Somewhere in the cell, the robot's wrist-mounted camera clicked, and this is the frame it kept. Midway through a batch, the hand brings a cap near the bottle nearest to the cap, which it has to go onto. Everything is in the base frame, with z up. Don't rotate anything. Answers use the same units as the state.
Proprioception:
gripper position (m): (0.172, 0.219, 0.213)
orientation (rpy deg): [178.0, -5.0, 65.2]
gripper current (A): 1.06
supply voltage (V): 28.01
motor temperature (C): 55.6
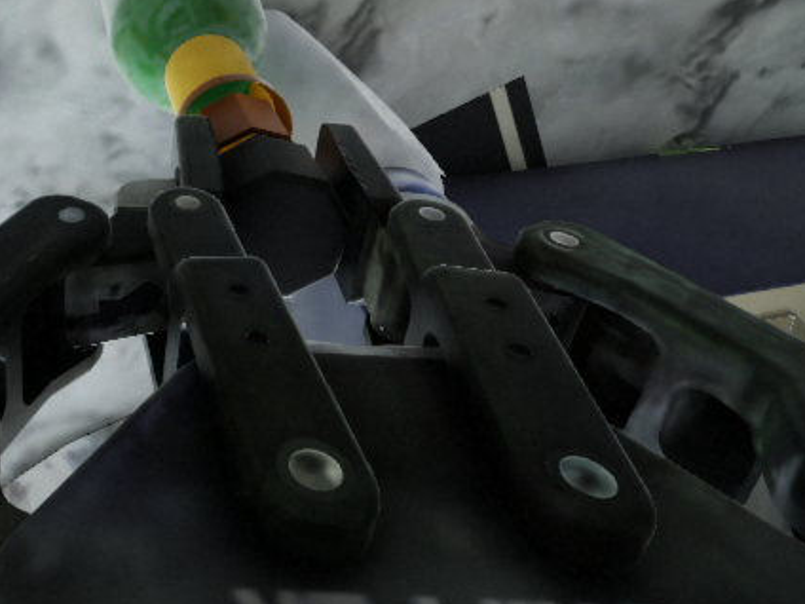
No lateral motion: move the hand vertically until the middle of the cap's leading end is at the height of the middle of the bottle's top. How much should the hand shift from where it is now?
(0.000, 0.000, -0.002)
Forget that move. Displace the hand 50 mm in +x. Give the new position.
(0.222, 0.219, 0.213)
